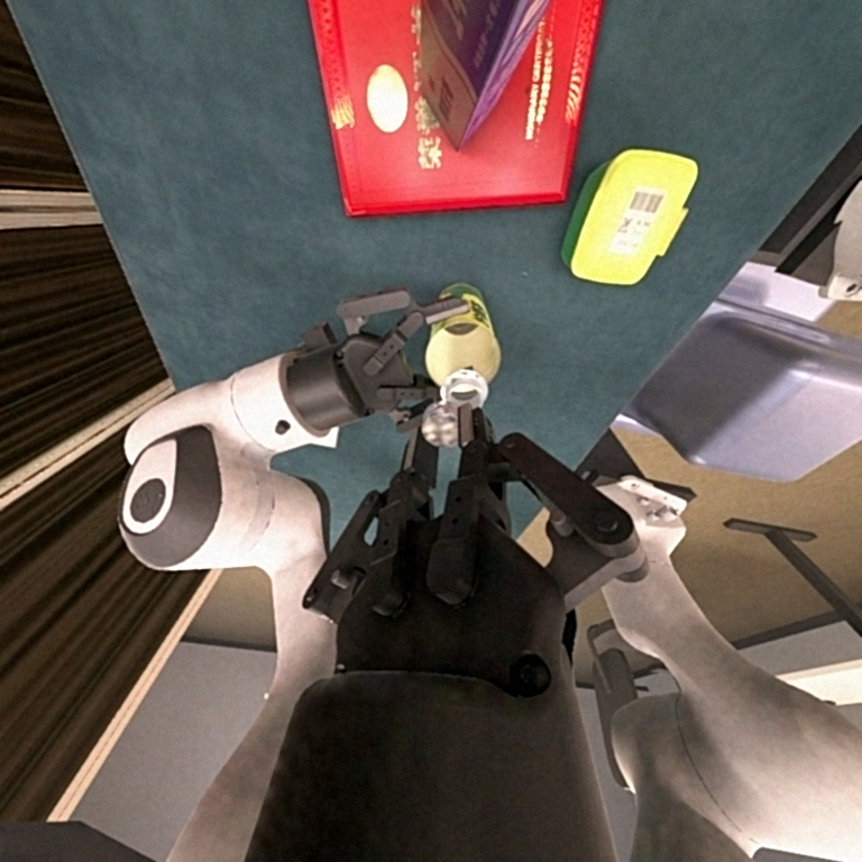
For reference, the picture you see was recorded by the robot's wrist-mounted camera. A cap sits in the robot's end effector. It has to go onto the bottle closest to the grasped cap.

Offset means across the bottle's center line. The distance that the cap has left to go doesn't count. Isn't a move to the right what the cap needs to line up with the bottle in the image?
Yes
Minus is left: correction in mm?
13 mm
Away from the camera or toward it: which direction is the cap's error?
Away from the camera.
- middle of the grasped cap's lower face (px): x=445, y=419
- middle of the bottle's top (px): x=464, y=400
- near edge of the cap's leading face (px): x=444, y=400
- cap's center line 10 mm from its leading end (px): x=444, y=429
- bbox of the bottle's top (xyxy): [445, 384, 483, 416]
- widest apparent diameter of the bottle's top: 38 px
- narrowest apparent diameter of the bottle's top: 32 px
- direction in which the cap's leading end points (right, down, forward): [0.09, -0.62, 0.78]
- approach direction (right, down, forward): [0.05, -0.63, 0.77]
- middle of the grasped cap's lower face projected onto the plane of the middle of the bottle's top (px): x=445, y=406
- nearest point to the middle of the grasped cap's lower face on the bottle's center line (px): x=465, y=413
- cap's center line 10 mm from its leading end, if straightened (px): x=445, y=429
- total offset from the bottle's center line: 14 mm
